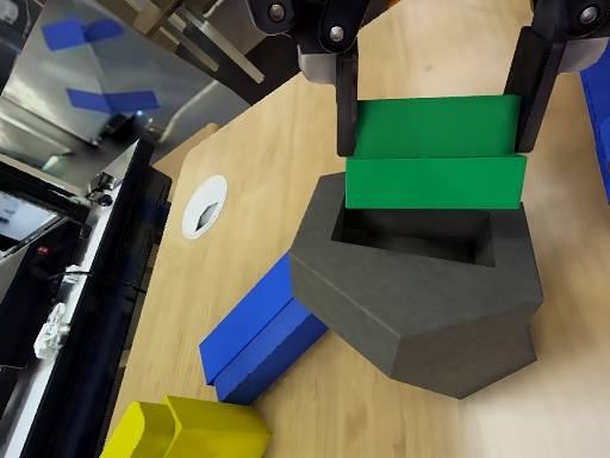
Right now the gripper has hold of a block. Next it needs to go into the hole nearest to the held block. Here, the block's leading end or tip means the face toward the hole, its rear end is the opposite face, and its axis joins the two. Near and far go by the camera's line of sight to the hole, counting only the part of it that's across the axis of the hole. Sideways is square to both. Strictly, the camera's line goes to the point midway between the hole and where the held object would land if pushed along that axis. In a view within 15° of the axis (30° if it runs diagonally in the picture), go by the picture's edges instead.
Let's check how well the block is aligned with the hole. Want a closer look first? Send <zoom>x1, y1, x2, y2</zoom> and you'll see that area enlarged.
<zoom>290, 70, 610, 390</zoom>
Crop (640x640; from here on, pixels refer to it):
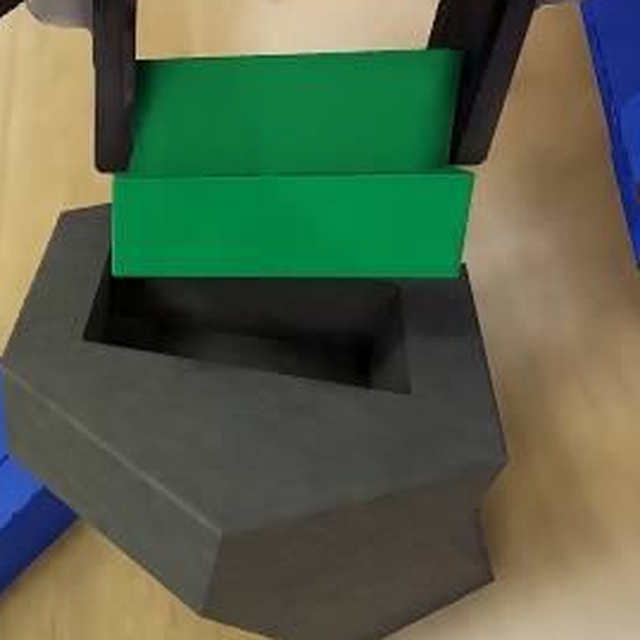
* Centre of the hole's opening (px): (244, 311)
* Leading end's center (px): (267, 256)
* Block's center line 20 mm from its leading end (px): (274, 158)
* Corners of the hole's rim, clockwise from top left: (111, 243), (398, 283), (412, 396), (81, 340)
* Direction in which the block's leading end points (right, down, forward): [0.04, 0.94, 0.33]
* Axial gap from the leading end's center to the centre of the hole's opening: 13.5 mm
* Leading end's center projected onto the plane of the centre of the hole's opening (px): (256, 304)
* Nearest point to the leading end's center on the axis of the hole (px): (254, 263)
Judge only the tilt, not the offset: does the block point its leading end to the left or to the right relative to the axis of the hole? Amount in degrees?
8.4° right
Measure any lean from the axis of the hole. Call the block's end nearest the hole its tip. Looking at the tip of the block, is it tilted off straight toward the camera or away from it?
Toward
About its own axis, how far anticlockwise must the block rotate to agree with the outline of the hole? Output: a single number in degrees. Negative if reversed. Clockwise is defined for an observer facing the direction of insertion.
-8.3
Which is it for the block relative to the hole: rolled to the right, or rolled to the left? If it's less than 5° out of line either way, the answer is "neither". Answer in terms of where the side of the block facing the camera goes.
Right
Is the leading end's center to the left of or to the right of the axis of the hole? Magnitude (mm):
2.1 mm right
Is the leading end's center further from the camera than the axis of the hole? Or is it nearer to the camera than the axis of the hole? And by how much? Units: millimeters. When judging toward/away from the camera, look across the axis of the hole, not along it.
3.0 mm further
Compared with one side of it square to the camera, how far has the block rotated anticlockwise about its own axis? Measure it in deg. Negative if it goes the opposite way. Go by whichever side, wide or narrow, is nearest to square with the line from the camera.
9.7
